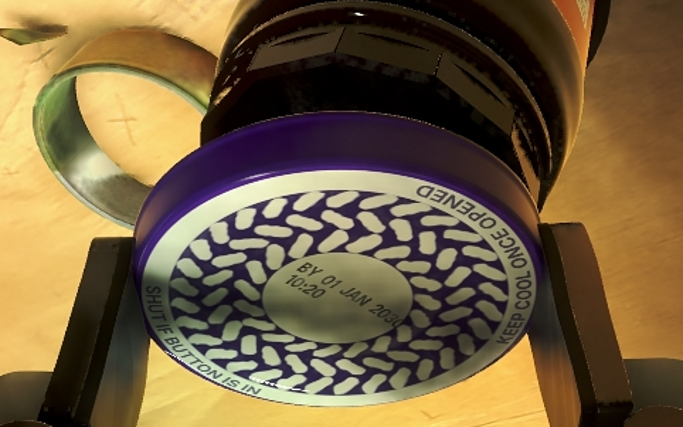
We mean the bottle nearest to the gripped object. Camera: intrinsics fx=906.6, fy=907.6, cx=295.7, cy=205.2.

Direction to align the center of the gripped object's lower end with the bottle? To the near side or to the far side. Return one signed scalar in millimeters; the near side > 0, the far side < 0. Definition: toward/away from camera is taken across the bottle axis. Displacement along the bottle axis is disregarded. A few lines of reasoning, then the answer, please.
Leading end at (336, 259), bottle at (357, 198)
Gap along the axis ≈ 13.3 mm
Pushed straight on, it lands at (354, 204)
Its miss has a component of 7.3 px to the far side
Scale that way ≈ 4.02 px/mm
Offset = 7.3 / 4.02 = 1.8 mm
=> 1.8

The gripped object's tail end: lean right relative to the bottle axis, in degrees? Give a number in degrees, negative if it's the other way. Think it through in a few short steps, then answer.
Leading end at (336, 259)
10 mm back along its center line: (337, 308)
If it were straight, that would be at (320, 304)
The difference has a component of 17.2 px right
At about 6.32 px/mm, that's 17.2 / 6.32 = 2.7 mm
Its tail end leans asin(2.7 / 10) = 16° that way, so its leading end points left
=> 16

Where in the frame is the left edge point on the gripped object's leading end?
(133, 234)

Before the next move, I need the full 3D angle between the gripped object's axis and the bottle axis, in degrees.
16°
